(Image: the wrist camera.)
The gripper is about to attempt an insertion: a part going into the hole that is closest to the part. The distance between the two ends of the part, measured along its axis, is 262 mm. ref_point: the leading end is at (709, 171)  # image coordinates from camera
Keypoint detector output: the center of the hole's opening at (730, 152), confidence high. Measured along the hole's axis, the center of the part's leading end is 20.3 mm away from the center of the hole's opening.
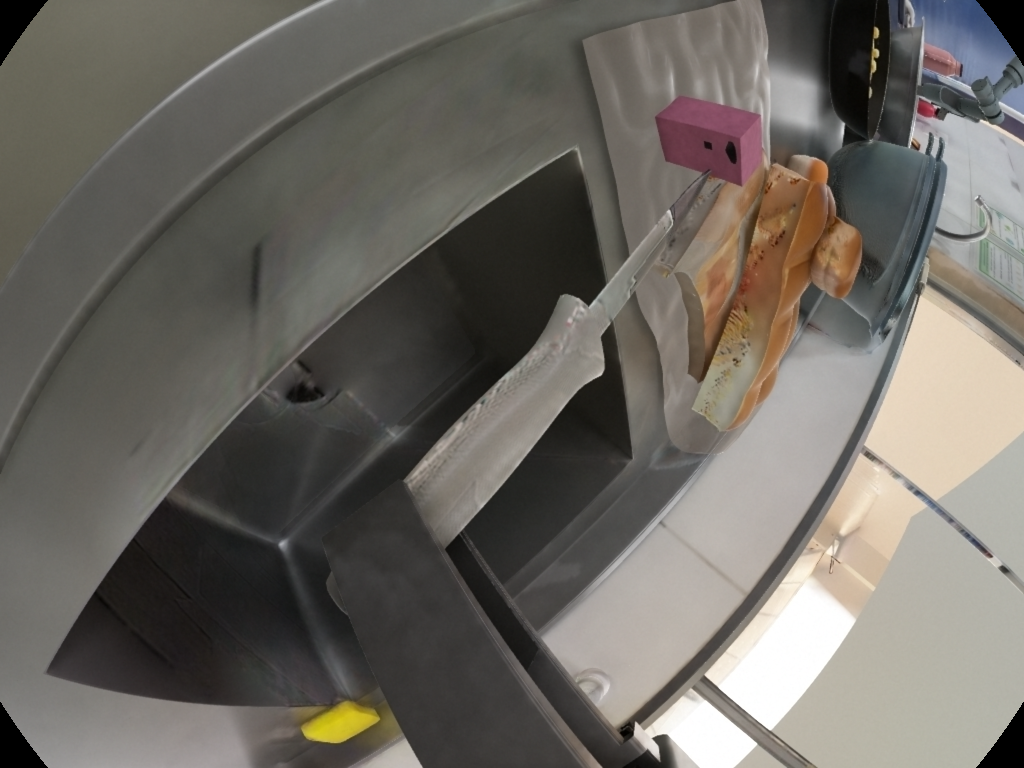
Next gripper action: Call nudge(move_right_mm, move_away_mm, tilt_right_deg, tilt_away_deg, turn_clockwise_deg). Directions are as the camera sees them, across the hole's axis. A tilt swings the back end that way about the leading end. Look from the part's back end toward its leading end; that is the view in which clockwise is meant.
nudge(1.8, -4.5, -1, 15, 0)
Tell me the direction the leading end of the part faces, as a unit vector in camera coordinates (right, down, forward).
[0.62, -0.71, 0.32]
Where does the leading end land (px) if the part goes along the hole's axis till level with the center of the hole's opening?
(725, 154)
